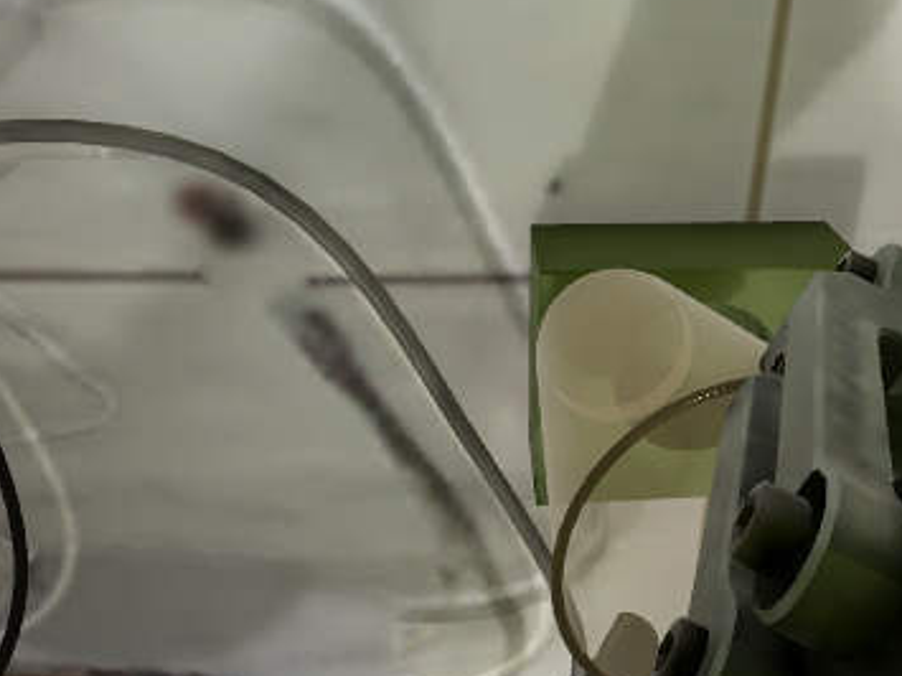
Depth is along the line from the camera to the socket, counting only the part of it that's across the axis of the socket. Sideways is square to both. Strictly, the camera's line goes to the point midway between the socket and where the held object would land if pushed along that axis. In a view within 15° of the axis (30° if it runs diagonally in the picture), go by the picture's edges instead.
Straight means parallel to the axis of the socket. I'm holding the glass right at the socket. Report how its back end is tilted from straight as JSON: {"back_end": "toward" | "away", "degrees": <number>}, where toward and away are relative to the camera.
{"back_end": "toward", "degrees": 3}

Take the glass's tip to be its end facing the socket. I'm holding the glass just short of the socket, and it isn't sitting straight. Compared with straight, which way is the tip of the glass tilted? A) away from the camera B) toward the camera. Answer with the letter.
A

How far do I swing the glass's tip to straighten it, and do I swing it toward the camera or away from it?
3°, toward the camera

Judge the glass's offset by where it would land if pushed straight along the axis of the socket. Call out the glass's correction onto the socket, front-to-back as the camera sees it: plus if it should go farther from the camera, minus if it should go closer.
+24.5 mm

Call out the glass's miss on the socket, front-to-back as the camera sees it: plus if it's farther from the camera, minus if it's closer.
-24.5 mm

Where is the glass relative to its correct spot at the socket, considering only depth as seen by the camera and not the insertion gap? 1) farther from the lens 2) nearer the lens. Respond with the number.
2

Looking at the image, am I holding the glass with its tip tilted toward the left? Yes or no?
Yes

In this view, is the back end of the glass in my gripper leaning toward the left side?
No

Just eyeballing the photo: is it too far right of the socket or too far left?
It's too far left.

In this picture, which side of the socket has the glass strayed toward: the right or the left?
It has strayed toward the left.

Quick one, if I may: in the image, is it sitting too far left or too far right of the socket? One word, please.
left
